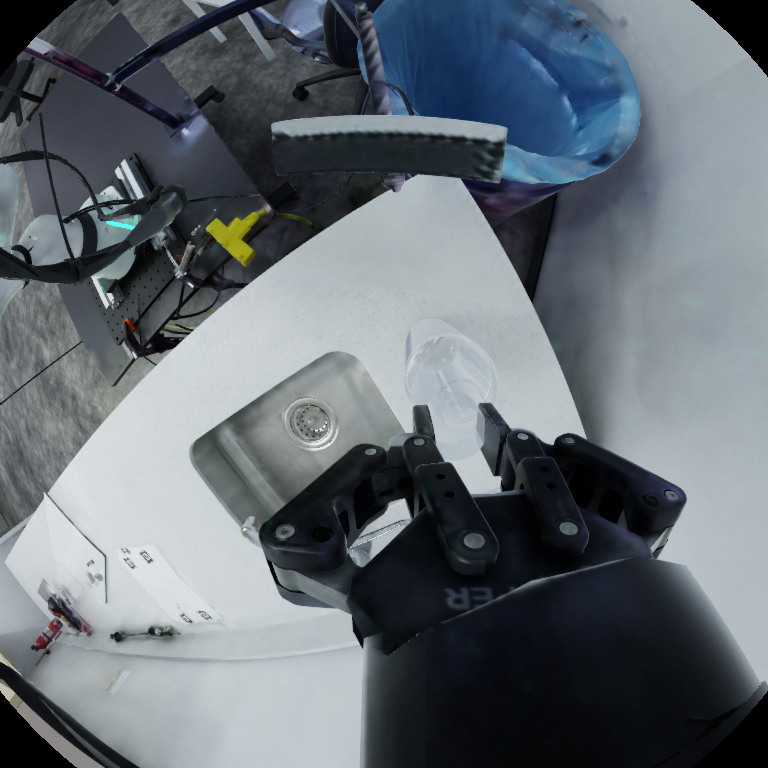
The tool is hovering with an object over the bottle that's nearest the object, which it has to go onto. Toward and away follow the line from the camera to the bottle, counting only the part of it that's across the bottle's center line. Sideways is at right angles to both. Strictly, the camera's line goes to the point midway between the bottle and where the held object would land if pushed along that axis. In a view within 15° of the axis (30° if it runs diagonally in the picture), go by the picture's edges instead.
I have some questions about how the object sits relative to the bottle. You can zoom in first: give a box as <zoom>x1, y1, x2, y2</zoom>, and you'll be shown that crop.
<zoom>350, 330, 500, 480</zoom>
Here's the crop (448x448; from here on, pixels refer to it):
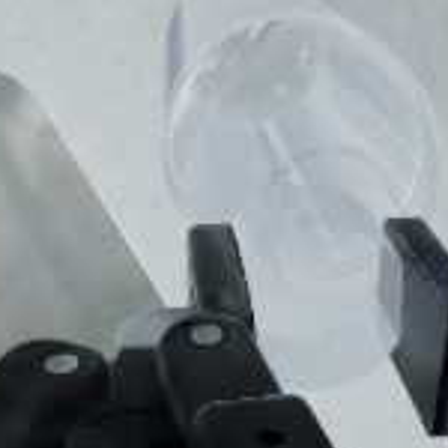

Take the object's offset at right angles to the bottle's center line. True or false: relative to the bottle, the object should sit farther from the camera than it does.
True

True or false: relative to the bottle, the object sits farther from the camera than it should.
False

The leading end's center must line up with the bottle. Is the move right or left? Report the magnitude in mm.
8.0 mm right

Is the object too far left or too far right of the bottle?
left
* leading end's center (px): (303, 263)
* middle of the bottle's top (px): (332, 222)
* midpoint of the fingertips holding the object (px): (302, 267)
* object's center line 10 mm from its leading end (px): (313, 290)
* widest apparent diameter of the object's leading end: 171 px
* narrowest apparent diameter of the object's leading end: 150 px
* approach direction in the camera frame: [0.07, -0.25, 0.96]
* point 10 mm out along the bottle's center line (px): (339, 237)
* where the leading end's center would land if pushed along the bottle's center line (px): (281, 200)
